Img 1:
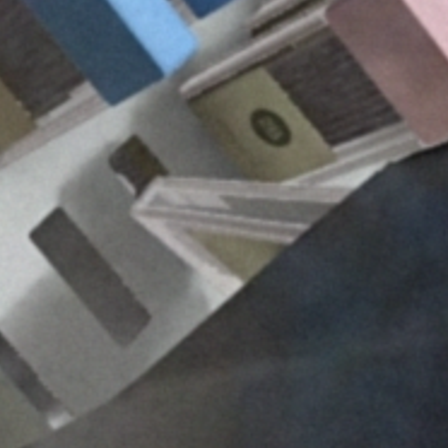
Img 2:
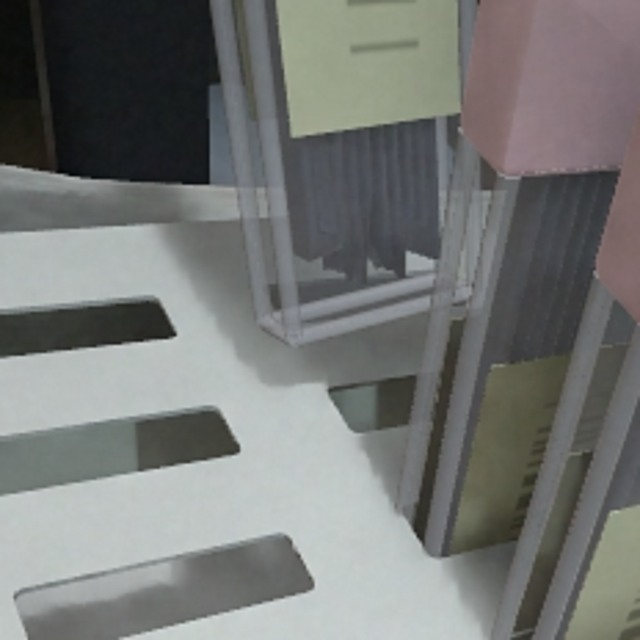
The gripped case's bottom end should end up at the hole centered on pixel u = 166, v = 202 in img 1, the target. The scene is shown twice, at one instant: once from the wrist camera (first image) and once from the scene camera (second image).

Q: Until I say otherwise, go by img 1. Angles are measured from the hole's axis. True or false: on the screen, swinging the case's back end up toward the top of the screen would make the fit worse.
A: False
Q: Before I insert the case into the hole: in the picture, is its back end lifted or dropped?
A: Dropped
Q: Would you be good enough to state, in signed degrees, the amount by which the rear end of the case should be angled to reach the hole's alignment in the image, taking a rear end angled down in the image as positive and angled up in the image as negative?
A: -9.4°
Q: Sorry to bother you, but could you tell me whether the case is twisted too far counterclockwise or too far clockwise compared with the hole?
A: Counterclockwise
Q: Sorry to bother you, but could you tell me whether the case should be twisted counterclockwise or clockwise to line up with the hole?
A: Clockwise
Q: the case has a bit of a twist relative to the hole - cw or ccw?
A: ccw
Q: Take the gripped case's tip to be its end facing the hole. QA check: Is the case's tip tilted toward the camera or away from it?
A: The tip is tilted 14.0° away from the camera.
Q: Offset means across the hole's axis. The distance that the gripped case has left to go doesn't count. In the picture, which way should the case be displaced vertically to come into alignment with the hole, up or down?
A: Up
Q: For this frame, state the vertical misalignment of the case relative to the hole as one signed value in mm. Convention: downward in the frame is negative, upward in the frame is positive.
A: -6 mm
